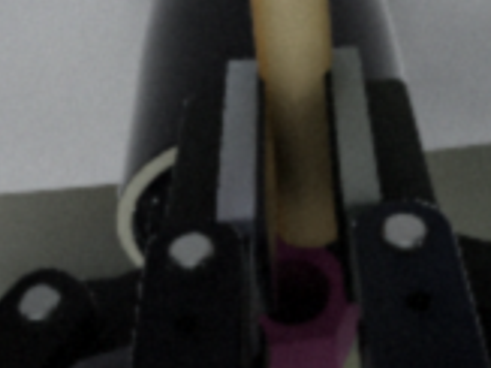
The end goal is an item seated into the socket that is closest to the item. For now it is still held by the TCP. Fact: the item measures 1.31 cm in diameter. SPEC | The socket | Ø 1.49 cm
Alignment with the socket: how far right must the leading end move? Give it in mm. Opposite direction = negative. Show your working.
Leading end at (310, 223), socket at (292, 290)
Gap along the axis ≈ 11.5 mm
Pushed straight in, it lands at (314, 256)
Its miss has a component of 27.0 px right
Scale that way ≈ 5.05 px/mm
Offset = 27.0 / 5.05 = 5.3 mm
=> -5.3

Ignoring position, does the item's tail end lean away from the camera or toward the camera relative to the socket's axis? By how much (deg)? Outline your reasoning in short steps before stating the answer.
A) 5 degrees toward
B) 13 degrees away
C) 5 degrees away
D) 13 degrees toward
If it were straight, the item would be seen about 35° from end-on
It's seen about 48° from end-on
Its tail end leans 48 - 35 = 13° away from the camera, so its leading end points toward the camera
=> B

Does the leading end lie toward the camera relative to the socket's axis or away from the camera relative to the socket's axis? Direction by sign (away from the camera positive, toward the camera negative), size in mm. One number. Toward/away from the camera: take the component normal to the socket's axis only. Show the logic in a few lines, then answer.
Leading end at (310, 223), socket at (292, 290)
Gap along the axis ≈ 11.5 mm
Pushed straight in, it lands at (314, 256)
Its miss has a component of 31.4 px away from the camera
Scale that way ≈ 4.29 px/mm
Offset = 31.4 / 4.29 = 7.3 mm
=> 7.3
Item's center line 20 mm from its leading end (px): (302, 136)
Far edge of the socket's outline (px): (287, 259)
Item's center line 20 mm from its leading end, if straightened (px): (302, 153)
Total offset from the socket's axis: 9.1 mm
